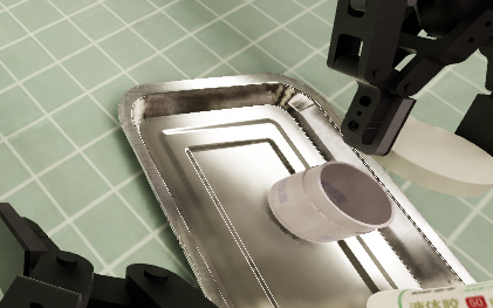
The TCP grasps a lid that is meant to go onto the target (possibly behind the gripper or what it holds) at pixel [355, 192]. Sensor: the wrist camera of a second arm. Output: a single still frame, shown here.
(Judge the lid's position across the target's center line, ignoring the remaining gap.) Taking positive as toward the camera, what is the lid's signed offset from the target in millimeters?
-6 mm

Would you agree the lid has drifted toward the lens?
No

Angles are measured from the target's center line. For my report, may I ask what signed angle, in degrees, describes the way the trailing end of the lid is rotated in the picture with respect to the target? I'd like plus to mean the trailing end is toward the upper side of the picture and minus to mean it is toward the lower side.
+19°

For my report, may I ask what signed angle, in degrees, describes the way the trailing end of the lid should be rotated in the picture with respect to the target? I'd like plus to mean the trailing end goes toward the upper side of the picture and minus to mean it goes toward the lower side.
-19°

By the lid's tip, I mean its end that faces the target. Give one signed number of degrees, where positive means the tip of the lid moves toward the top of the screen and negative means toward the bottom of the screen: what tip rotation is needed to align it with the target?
19

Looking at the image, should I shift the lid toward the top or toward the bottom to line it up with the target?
Shift it toward the bottom of the image.

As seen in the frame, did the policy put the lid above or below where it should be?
Above
